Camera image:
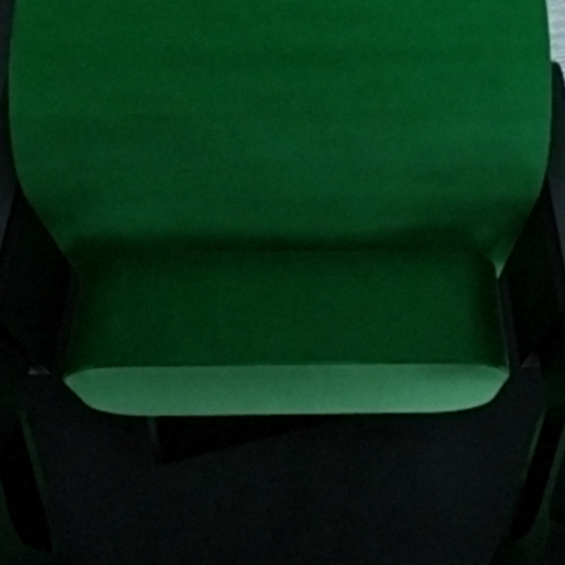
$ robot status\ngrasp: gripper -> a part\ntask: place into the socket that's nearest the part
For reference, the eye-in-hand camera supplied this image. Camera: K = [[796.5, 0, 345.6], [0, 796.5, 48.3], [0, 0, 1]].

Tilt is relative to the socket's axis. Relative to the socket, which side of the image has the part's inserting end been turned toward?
Right
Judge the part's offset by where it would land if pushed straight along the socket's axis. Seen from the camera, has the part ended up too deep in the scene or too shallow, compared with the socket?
Too shallow
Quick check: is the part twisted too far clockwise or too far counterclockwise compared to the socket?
clockwise
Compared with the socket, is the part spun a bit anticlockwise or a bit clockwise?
clockwise
